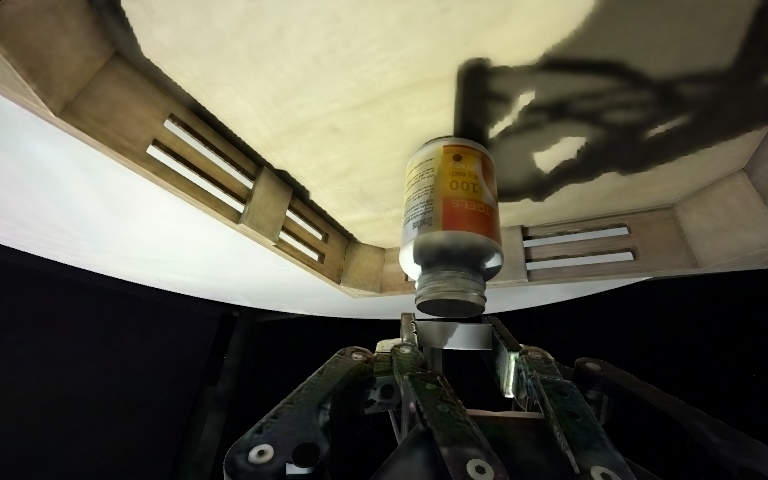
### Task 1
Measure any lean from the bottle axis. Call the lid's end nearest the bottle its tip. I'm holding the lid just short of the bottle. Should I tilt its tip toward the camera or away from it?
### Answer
Away from the camera.
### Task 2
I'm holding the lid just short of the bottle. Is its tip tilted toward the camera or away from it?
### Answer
Toward the camera.
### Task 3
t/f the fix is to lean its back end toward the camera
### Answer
true
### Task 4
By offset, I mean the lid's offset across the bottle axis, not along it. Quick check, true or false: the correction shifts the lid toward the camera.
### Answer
True
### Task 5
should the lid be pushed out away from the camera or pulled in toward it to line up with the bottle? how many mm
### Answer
pulled in toward the camera, 3.2 mm
